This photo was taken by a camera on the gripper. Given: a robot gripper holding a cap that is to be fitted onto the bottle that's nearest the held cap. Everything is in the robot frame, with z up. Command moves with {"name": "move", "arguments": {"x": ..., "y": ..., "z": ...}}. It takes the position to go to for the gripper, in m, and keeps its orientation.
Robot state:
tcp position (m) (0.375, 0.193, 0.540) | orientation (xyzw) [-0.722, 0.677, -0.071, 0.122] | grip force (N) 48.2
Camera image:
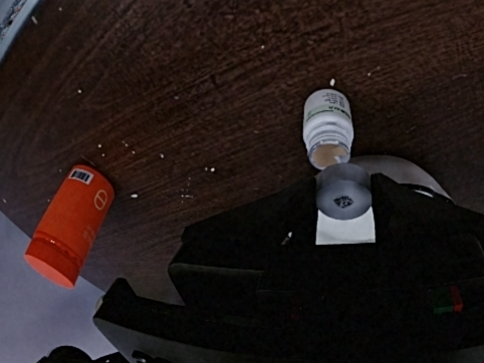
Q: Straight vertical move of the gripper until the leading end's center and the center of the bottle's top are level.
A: {"name": "move", "arguments": {"x": 0.375, "y": 0.193, "z": 0.515}}

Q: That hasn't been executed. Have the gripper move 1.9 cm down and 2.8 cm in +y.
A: {"name": "move", "arguments": {"x": 0.375, "y": 0.221, "z": 0.521}}

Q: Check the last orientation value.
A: [-0.722, 0.677, -0.071, 0.122]
